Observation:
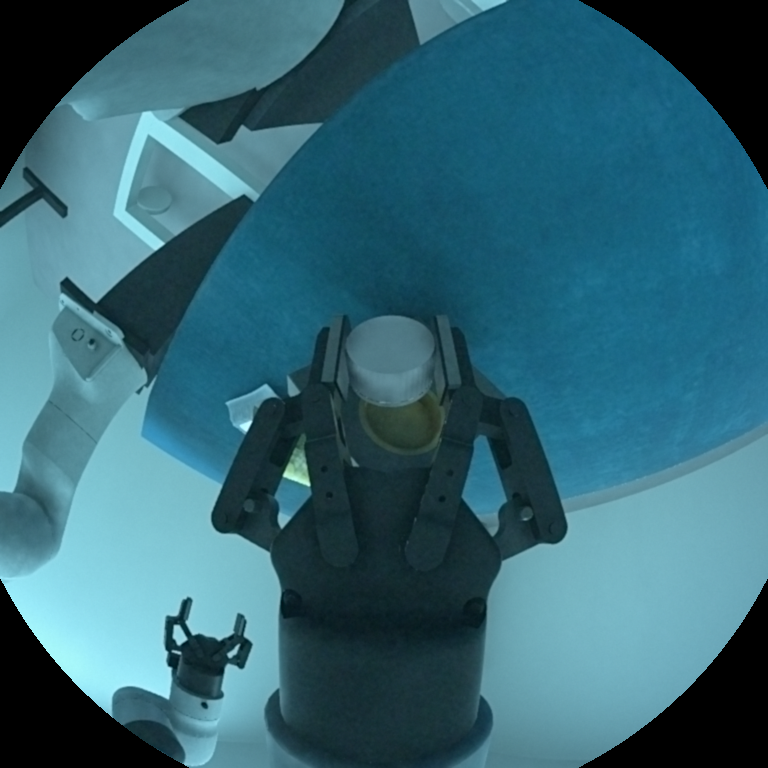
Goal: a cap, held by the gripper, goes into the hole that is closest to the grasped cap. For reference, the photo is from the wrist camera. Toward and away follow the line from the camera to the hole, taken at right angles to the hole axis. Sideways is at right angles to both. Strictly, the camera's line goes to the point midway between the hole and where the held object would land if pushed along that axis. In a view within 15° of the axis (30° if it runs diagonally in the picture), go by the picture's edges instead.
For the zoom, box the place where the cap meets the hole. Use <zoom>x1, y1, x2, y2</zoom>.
<zoom>270, 290, 530, 550</zoom>
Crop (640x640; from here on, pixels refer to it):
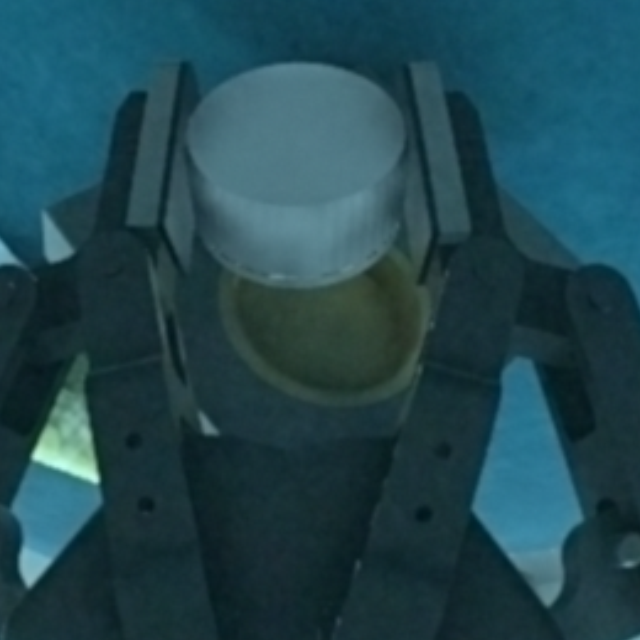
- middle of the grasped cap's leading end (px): (298, 206)
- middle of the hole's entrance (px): (330, 303)
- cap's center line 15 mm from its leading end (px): (296, 151)
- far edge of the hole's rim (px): (357, 234)
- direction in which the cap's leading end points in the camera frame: [0.04, 0.66, 0.75]
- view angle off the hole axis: 36°
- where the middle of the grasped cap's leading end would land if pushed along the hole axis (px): (265, 297)
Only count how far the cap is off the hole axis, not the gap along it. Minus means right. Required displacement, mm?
-15 mm
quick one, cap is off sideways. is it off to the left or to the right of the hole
to the left
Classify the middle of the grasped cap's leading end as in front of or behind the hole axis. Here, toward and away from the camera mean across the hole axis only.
in front
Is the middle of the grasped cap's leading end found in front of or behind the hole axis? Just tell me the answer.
in front
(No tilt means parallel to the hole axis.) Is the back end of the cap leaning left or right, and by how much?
Left, 14°
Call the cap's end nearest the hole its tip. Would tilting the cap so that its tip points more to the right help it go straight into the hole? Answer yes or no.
no
